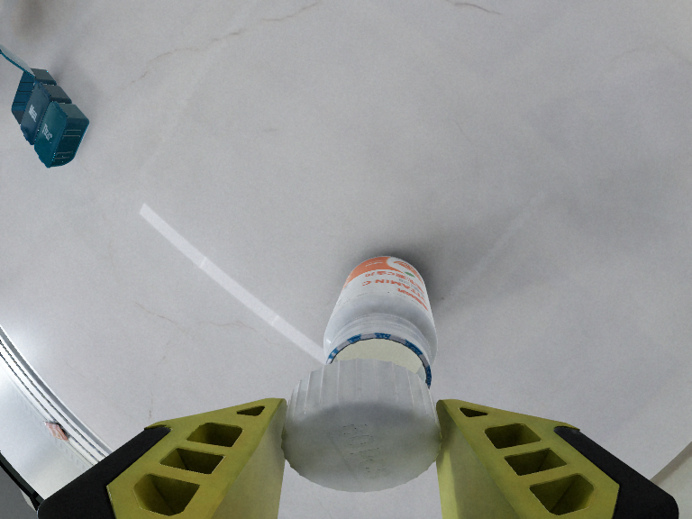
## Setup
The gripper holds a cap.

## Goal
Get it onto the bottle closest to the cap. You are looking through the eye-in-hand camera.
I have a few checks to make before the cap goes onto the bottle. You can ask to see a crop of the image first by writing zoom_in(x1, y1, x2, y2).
zoom_in(270, 260, 520, 510)
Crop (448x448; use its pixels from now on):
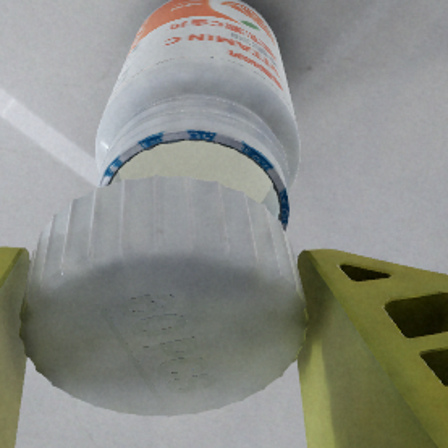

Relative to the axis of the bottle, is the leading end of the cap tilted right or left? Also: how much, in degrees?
left, 7 degrees

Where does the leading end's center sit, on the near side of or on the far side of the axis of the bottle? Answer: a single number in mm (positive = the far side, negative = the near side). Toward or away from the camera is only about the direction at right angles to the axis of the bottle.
0.9

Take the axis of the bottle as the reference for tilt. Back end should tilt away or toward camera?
toward

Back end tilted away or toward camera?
away
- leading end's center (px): (162, 275)
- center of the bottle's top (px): (191, 216)
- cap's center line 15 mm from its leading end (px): (164, 348)
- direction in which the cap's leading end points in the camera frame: [0.02, -0.35, 0.94]
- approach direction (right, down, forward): [0.14, -0.28, 0.95]
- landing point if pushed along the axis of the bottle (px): (171, 218)
